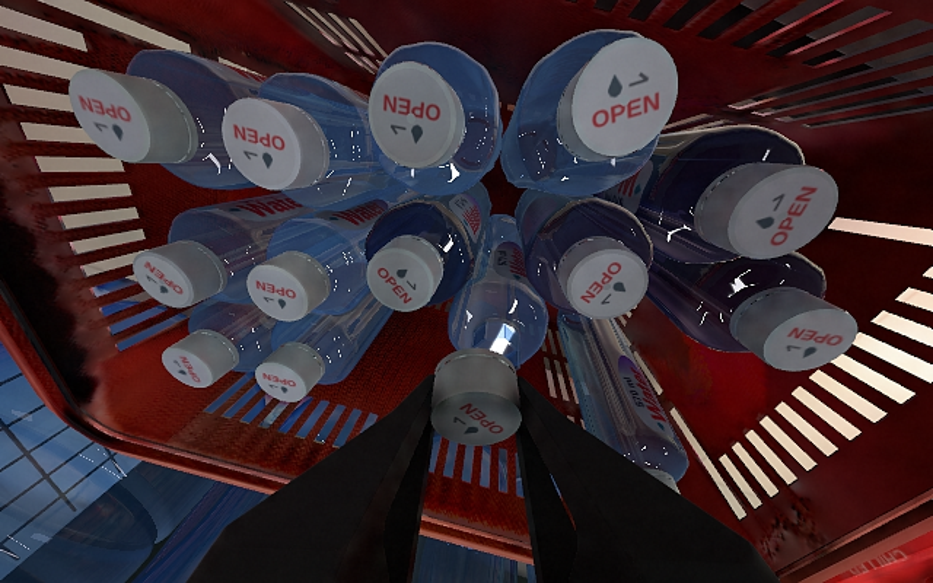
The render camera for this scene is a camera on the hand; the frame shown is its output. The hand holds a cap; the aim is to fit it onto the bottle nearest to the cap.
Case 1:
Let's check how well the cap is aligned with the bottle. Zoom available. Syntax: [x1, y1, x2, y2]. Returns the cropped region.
[380, 270, 600, 490]
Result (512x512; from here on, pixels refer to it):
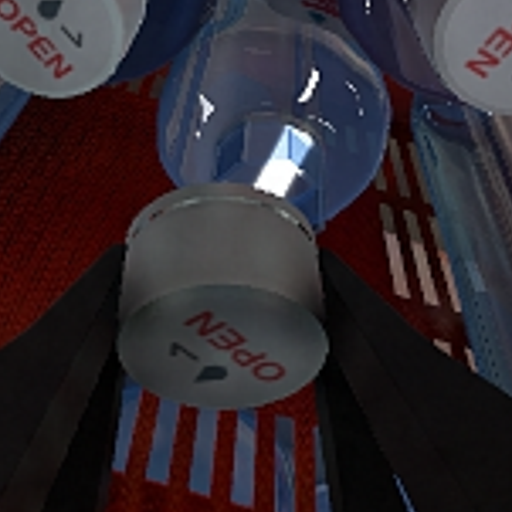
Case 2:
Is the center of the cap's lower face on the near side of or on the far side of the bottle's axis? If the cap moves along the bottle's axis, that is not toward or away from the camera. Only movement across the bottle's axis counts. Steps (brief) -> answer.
Leading end at (220, 249), bottle at (266, 207)
Gap along the axis ≈ 26.9 mm
Pushed straight on, it lands at (232, 157)
Its miss has a component of 46.6 px to the near side
Scale that way ≈ 3.81 px/mm
Offset = 46.6 / 3.81 = 12.2 mm
=> Near side
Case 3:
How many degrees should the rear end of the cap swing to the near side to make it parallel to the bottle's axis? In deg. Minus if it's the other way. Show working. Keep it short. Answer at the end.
Leading end at (220, 249)
10 mm back along its center line: (221, 299)
If it were straight, that would be at (214, 294)
The difference has a component of 4.8 px to the far side
At about 4.61 px/mm, that's 4.8 / 4.61 = 1.0 mm
Its rear end leans asin(1.0 / 10) = 6° that way, so its leading end points to the near side
=> +6
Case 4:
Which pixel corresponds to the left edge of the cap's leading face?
(126, 247)
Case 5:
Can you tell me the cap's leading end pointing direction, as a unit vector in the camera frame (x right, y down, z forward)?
[0.01, -0.54, 0.84]
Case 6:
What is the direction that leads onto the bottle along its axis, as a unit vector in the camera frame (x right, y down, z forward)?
[0.12, -0.44, 0.89]
